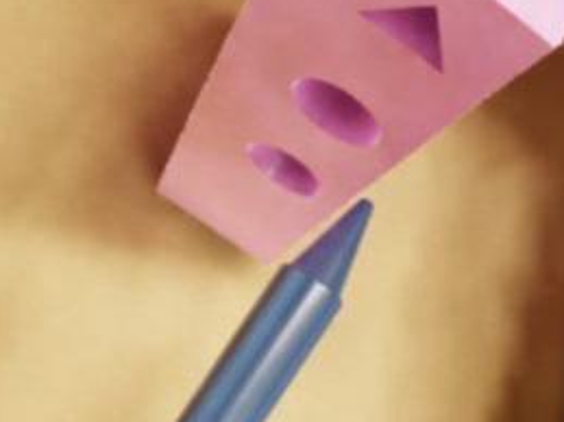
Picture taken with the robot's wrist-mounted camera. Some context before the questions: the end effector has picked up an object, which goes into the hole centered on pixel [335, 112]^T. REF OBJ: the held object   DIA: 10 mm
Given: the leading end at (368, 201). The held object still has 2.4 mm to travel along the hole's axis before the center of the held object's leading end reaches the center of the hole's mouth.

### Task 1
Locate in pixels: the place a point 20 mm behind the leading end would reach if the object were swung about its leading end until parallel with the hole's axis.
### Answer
(290, 316)
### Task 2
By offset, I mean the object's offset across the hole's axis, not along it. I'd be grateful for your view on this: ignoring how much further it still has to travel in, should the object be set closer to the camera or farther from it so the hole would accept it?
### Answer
closer
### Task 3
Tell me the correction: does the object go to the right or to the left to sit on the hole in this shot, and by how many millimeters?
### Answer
To the left, 10.0 millimeters
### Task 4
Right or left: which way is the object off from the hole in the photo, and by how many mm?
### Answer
Right, 10.0 mm
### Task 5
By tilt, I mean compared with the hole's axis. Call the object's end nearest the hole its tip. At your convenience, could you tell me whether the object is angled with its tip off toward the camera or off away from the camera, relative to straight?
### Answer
Toward
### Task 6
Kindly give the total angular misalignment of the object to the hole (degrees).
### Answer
6
